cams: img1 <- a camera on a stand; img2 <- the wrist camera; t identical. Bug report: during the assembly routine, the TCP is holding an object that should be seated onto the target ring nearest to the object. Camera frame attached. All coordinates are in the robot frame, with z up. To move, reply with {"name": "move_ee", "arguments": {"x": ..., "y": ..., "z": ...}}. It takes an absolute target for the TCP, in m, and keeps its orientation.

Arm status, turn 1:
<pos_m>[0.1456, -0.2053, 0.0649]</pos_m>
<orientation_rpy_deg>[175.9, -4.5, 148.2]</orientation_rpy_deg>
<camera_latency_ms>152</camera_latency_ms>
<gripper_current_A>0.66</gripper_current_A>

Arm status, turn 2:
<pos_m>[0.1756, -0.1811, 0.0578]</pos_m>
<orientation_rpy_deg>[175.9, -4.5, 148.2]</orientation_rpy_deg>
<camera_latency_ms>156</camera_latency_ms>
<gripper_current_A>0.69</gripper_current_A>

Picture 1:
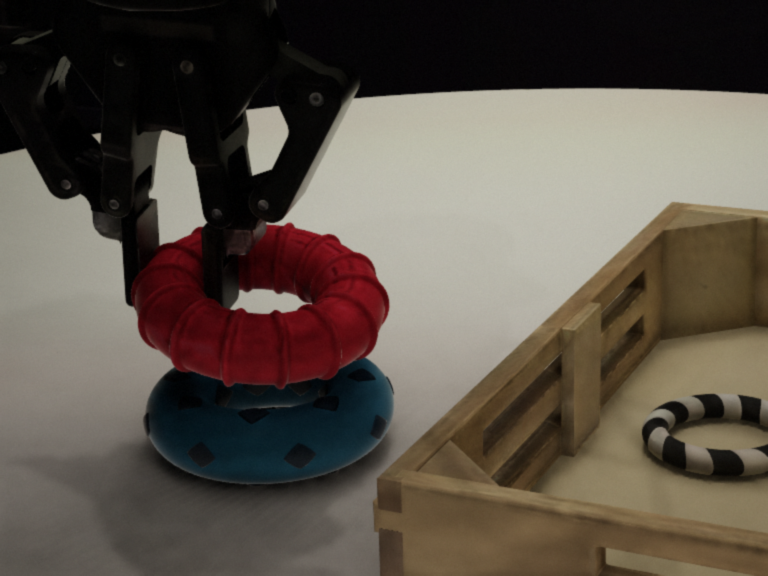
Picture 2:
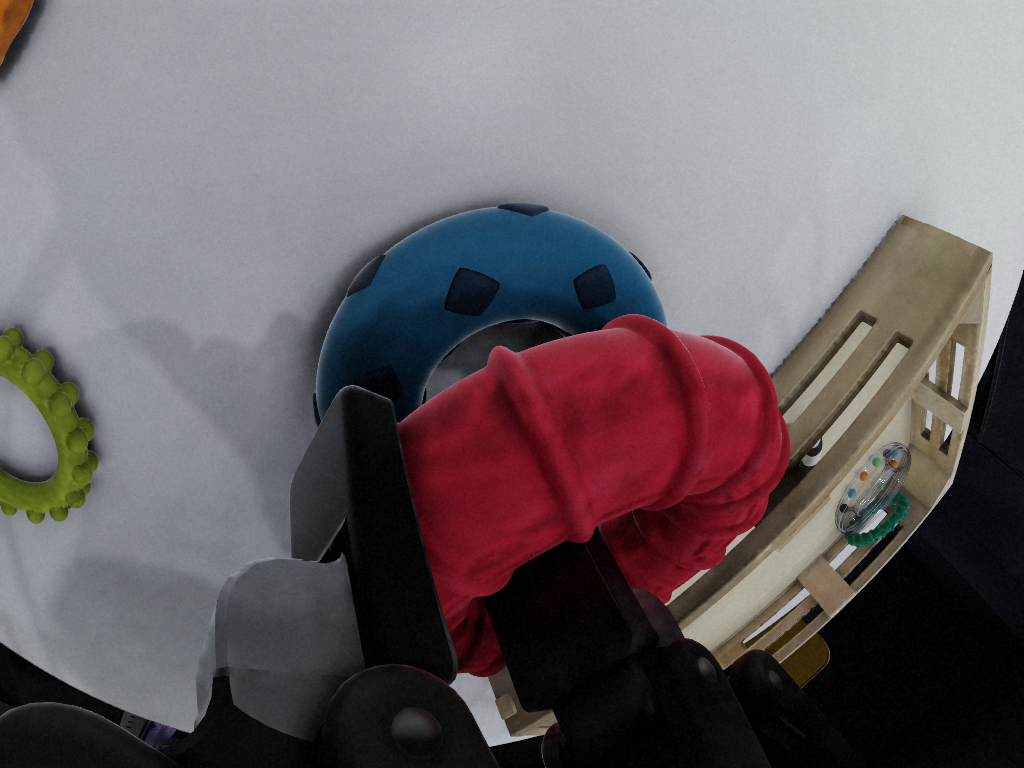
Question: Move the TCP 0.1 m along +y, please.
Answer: {"name": "move_ee", "arguments": {"x": 0.1756, "y": -0.0811, "z": 0.0578}}

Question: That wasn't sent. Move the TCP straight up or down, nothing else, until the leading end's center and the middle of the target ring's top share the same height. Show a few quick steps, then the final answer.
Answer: Now at [0.1756, -0.1811, 0.0578]
Move by [0.0000, 0.0000, -0.0179]
x: 0.1756 + 0.0000 = 0.1756
y: -0.1811 + 0.0000 = -0.1811
z: 0.0578 - 0.0179 = 0.0399
Answer: {"name": "move_ee", "arguments": {"x": 0.1756, "y": -0.1811, "z": 0.0399}}

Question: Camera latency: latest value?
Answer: 156 ms

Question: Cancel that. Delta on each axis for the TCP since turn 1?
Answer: [0.0300, 0.0242, -0.0071]
